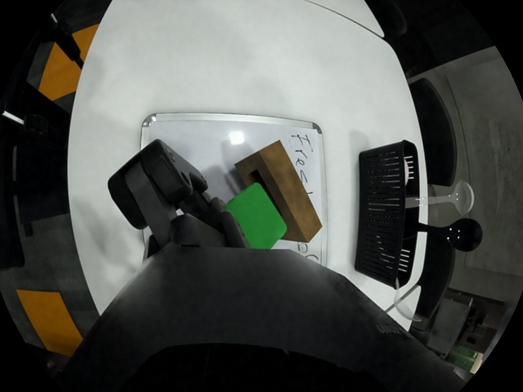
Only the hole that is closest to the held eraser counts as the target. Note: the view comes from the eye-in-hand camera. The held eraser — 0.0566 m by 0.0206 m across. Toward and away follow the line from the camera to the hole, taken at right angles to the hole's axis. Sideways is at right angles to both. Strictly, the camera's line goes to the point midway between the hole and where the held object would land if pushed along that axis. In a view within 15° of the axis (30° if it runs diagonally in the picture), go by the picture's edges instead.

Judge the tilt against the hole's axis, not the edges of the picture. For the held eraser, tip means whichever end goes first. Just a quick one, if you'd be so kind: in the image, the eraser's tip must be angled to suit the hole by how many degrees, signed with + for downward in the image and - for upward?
+2.2°

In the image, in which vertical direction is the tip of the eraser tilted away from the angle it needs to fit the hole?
Up

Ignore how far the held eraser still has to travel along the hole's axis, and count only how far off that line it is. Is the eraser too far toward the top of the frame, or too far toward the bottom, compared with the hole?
Too far toward the bottom

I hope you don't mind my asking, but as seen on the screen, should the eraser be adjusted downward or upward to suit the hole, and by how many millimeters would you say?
Upward, 12 mm

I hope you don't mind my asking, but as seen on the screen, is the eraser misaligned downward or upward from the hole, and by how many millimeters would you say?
Downward, 12 mm

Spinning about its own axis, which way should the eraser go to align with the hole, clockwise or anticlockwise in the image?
It should go clockwise.

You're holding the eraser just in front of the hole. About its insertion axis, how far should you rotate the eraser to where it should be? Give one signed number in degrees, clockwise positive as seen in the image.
+4.3°

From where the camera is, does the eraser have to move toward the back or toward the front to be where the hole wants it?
back

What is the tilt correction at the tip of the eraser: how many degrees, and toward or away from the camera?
4.1° toward the camera

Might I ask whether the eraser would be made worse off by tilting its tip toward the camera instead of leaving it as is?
No

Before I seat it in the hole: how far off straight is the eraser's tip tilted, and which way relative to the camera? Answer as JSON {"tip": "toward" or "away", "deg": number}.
{"tip": "away", "deg": 4.1}
